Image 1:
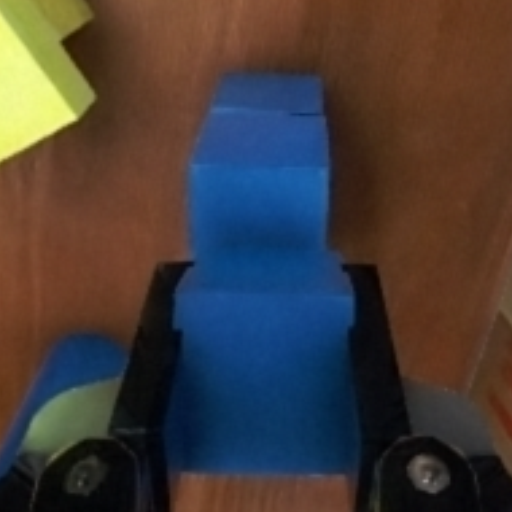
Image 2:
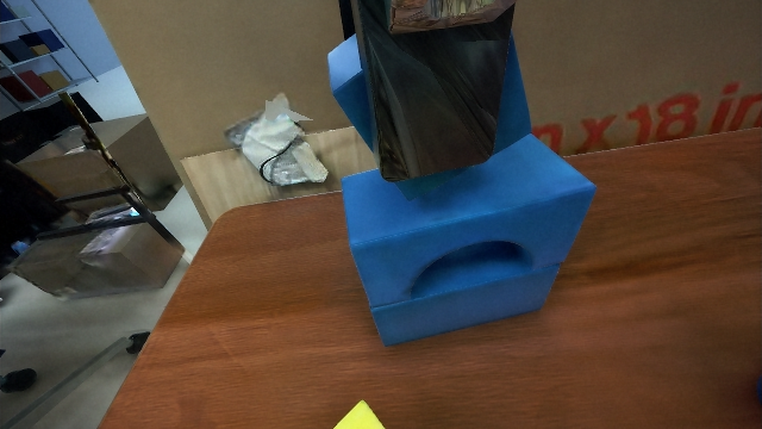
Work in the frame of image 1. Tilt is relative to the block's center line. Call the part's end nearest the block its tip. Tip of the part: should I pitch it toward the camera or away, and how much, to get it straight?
Toward, 21°
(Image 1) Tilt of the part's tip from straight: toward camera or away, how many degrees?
Away, 21°
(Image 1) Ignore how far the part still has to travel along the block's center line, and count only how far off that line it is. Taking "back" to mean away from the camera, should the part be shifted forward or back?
back
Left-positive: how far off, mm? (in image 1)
-3.1 mm
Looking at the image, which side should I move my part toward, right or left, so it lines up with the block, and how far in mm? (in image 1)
Left, 3.1 mm
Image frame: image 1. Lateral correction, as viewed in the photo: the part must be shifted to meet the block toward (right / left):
Left
